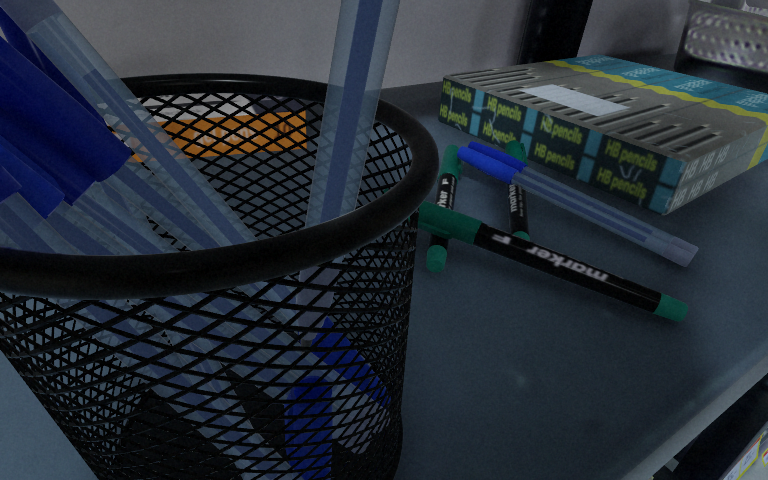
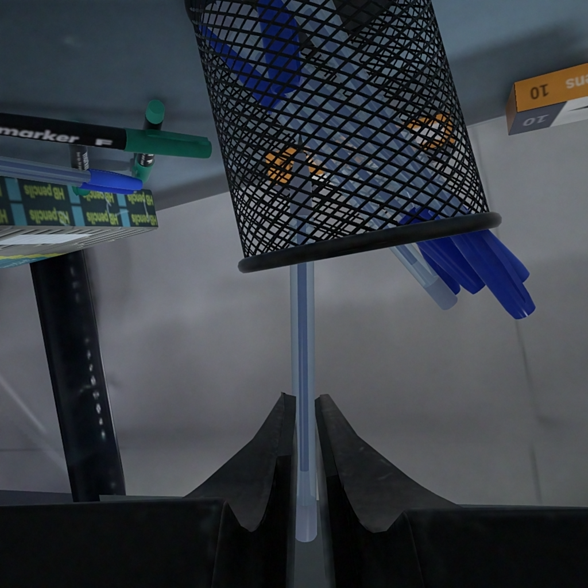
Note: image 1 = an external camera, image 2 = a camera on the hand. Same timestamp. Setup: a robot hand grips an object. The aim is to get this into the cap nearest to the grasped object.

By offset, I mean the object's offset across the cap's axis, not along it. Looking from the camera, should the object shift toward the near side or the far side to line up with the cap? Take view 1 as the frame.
Far side

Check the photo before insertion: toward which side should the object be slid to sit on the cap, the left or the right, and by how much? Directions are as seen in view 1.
The right, 1.3 mm

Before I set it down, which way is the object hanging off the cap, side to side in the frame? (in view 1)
Left

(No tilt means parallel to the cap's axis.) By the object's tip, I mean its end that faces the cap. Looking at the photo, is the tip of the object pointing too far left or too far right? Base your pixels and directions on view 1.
It's pointing too far left.
